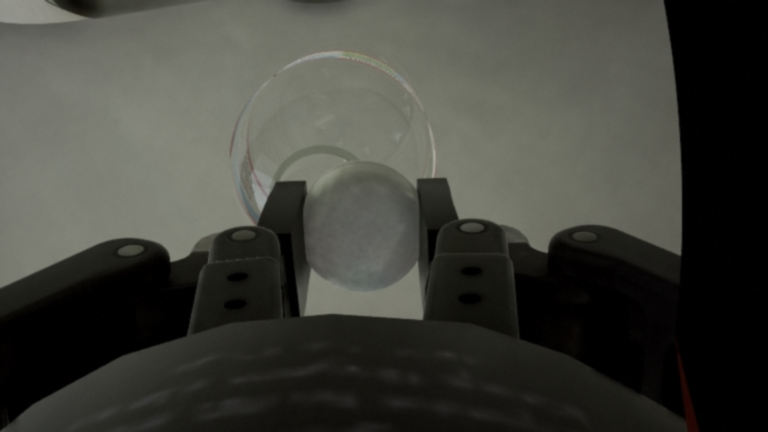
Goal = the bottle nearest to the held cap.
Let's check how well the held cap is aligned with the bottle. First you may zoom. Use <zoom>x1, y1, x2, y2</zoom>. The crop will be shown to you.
<zoom>230, 90, 530, 390</zoom>
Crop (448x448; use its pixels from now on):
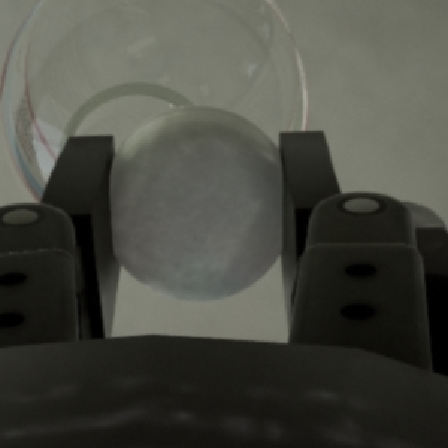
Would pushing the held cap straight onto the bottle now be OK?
No. Shift the held cap 10.7 mm left. Then push it straight on.
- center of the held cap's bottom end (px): (198, 194)
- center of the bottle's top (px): (134, 178)
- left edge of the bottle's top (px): (65, 178)
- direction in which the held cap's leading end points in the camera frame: [0.00, -0.28, 0.96]
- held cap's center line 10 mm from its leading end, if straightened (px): (197, 212)
